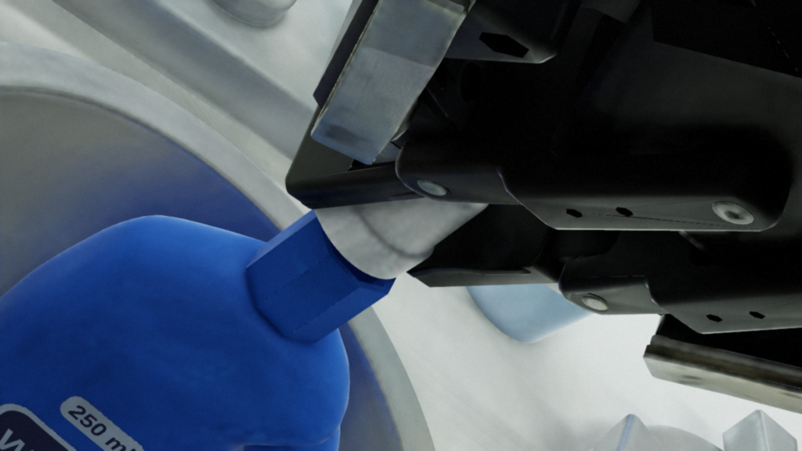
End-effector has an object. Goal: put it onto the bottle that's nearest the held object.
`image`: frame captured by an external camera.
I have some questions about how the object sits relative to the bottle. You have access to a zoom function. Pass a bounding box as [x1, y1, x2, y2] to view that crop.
[260, 130, 490, 360]
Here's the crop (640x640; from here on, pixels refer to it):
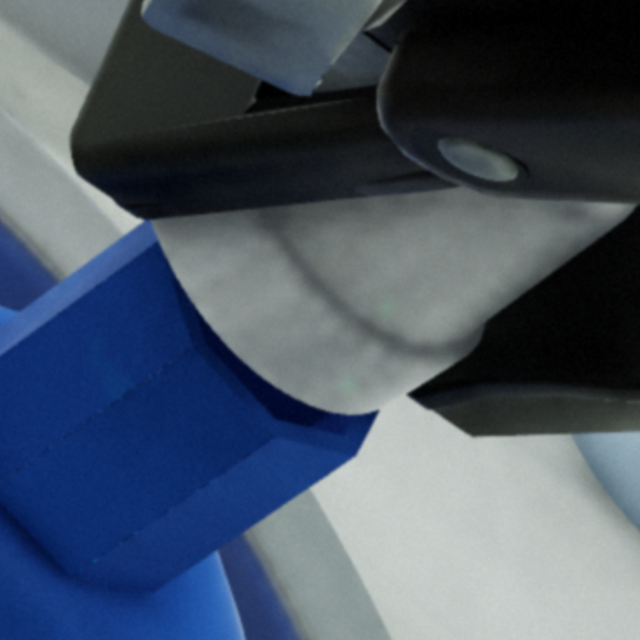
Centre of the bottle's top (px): x=276, y=319
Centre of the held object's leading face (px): x=278, y=239
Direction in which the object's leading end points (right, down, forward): [-0.72, 0.47, 0.52]
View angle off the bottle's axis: 59°
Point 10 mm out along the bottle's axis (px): x=388, y=240
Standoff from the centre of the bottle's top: 2.7 mm
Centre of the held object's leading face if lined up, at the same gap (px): x=306, y=297
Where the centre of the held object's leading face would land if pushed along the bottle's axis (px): x=248, y=260

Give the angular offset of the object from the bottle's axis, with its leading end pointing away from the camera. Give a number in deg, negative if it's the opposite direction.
1

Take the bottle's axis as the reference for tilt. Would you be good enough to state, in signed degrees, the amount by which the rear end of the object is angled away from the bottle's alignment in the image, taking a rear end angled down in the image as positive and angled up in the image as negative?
+2°

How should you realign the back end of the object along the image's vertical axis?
Tilt it up
